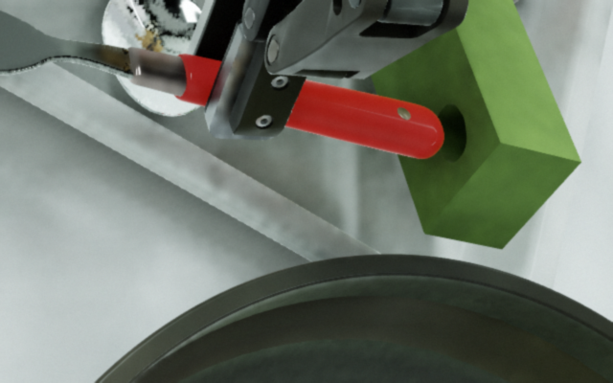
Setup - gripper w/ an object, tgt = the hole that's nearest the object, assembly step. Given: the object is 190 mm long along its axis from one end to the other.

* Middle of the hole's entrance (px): (450, 133)
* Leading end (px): (439, 136)
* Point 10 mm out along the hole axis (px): (423, 126)
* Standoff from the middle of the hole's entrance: 3 mm
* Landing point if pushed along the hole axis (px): (448, 138)
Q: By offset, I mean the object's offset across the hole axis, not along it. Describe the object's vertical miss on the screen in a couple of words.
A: Too far down
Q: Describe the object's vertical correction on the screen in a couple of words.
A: Move it up
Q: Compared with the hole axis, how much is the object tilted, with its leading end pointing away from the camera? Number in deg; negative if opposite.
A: 0
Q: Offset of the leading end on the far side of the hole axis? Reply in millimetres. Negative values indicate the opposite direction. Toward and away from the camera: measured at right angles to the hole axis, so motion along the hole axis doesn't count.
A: +1
